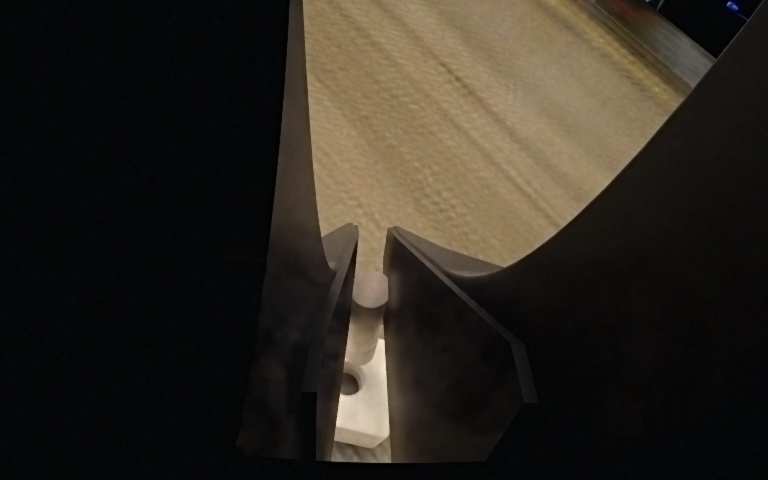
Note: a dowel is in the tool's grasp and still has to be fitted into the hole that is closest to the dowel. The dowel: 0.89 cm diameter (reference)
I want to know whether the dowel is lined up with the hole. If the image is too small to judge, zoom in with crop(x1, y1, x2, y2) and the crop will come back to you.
crop(300, 300, 410, 410)
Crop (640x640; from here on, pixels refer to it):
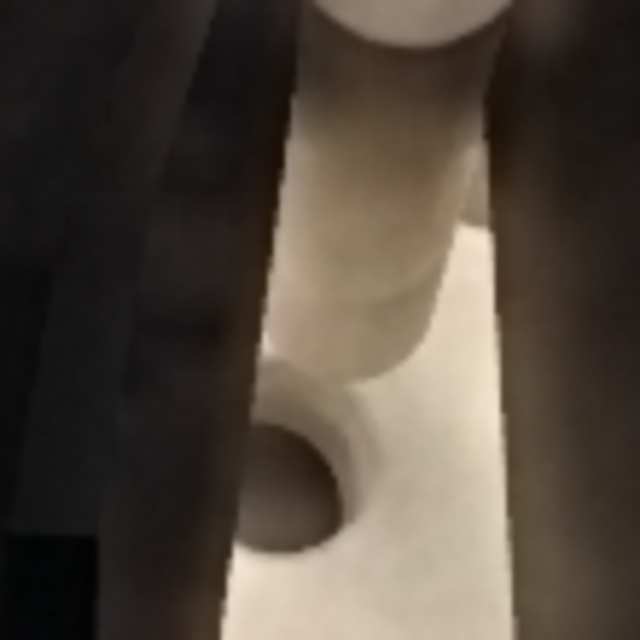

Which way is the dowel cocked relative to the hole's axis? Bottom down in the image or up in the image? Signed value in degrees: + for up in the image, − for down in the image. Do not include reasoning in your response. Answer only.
0

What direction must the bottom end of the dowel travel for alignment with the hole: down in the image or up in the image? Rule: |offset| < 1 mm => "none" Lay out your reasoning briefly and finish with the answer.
Bottom at (344,295), hole at (281,453)
Gap along the axis ≈ 10.9 mm
Pushed straight in, it lands at (319,350)
Its miss has a component of 103.7 px up in the image
Scale that way ≈ 19.25 px/mm
Offset = 103.7 / 19.25 = 5.4 mm
Answer: Down
